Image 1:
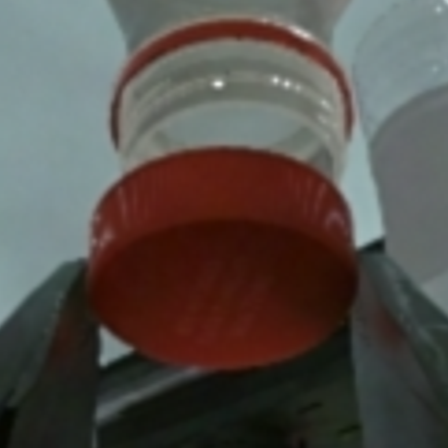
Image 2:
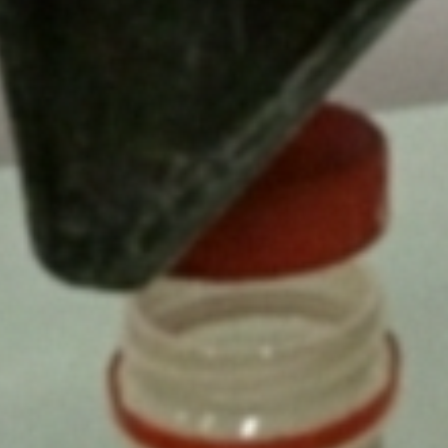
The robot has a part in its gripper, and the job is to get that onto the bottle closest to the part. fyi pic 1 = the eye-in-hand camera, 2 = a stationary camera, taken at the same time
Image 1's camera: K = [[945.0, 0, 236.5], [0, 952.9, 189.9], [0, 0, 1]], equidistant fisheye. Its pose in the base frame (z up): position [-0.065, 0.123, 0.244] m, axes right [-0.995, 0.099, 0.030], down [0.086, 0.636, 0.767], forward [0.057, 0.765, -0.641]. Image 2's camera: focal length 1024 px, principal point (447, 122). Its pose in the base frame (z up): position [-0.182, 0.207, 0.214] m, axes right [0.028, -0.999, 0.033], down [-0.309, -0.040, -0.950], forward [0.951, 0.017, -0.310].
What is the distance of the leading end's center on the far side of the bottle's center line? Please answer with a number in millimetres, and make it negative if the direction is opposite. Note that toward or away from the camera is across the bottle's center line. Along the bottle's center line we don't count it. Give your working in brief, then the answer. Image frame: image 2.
Image 2: leading end at (242, 215), bottle at (255, 287)
Image 1: leading end at (221, 237), bottle at (233, 179)
Let g be the gap along the axis, d the offset away from image 2's camera, and s the offset to the right in image 2
s ≈ -1.4 mm
In image 2 it looks 9.7 mm out along the axis: 0.89 g + 0.46 d = 9.7
In image 1 it looks -2.1 mm across the axis (right is positive): -0.96 d - 0.3 s = -2.1
Solving: g = 9.5 mm, d = 2.6 mm
=> 2.6
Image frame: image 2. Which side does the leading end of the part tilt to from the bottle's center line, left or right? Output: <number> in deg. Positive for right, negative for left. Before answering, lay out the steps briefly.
Leading end at (242, 215)
10 mm back along its center line: (241, 146)
If it were straight, that would be at (240, 145)
The difference has a component of 1.1 px right
At about 7.69 px/mm, that's 1.1 / 7.69 = 0.1 mm
Its tail end leans asin(0.1 / 10) = 1° that way, so its leading end points left
=> -1
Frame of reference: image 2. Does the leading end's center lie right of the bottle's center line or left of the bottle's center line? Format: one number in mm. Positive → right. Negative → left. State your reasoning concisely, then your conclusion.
Leading end at (242, 215), bottle at (255, 287)
Gap along the axis ≈ 9.6 mm
Pushed straight on, it lands at (244, 278)
Its miss has a component of 10.6 px left
Scale that way ≈ 7.41 px/mm
Offset = 10.6 / 7.41 = 1.4 mm
=> -1.4
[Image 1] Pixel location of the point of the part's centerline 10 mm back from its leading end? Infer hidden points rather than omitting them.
(223, 292)
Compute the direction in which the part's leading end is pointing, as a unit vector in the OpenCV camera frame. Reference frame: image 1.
[-0.03, -0.76, 0.65]
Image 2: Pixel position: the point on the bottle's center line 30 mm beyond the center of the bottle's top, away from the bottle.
(249, 75)
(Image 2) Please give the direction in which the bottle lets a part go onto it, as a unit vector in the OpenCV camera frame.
[-0.03, 0.95, 0.31]
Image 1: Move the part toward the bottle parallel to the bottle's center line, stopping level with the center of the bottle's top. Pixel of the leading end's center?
(220, 188)
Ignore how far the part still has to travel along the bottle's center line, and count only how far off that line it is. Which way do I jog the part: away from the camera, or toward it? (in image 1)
toward
